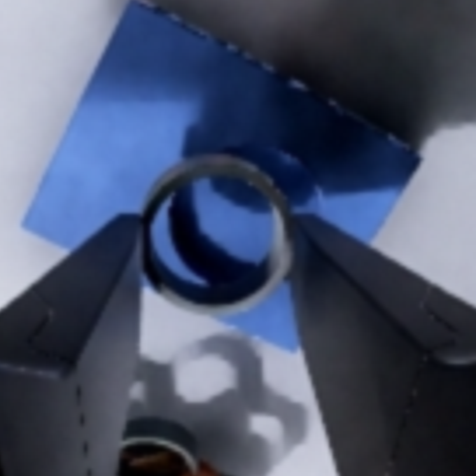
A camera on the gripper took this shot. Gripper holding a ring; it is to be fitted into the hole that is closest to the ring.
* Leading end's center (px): (213, 226)
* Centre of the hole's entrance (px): (247, 221)
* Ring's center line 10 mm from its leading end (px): (217, 242)
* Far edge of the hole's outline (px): (260, 290)
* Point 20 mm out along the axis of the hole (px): (259, 265)
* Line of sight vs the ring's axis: 16.6°
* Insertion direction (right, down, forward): [0.01, -0.30, 0.95]
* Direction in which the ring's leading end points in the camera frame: [-0.02, -0.20, 0.98]
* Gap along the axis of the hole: 8 mm
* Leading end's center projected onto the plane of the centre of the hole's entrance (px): (211, 211)
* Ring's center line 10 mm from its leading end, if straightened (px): (215, 248)
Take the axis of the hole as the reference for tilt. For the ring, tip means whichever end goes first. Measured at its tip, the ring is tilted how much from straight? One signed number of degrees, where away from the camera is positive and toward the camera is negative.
+5.8°
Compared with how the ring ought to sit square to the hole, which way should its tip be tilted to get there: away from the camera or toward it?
Toward it
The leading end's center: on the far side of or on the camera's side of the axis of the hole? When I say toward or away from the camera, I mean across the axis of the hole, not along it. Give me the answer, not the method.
Camera's side
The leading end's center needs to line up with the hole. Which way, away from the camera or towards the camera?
Away
